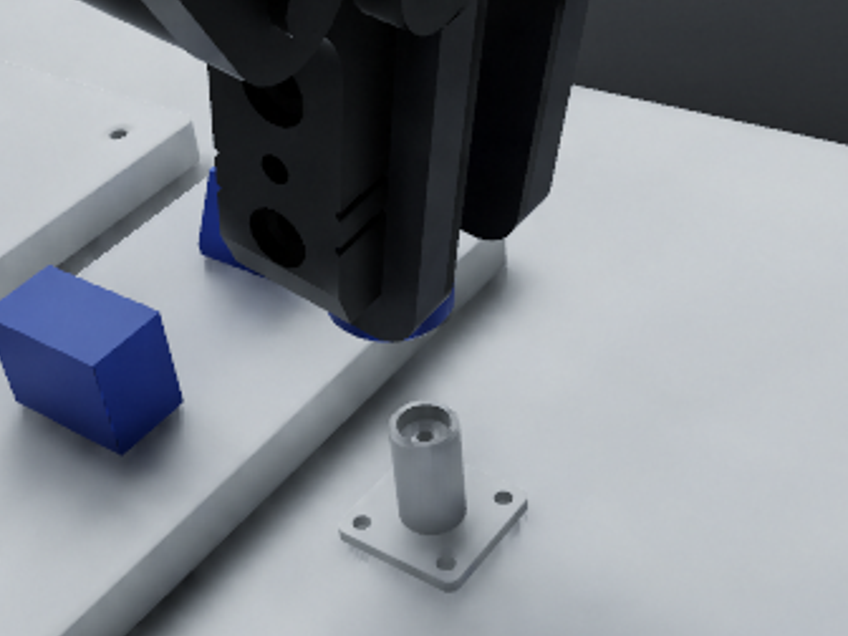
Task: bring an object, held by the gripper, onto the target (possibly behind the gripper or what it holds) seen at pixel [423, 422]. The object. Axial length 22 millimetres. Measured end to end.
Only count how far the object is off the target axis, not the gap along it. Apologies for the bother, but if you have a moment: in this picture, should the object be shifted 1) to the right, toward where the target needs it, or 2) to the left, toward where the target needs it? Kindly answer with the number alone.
1

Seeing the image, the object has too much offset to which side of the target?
The left

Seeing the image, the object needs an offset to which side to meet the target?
The right

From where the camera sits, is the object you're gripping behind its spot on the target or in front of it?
Behind

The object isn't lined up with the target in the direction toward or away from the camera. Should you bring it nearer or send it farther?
Nearer

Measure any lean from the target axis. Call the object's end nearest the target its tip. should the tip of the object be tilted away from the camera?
no

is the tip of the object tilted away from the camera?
yes

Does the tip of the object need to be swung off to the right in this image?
Yes.

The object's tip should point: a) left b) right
b
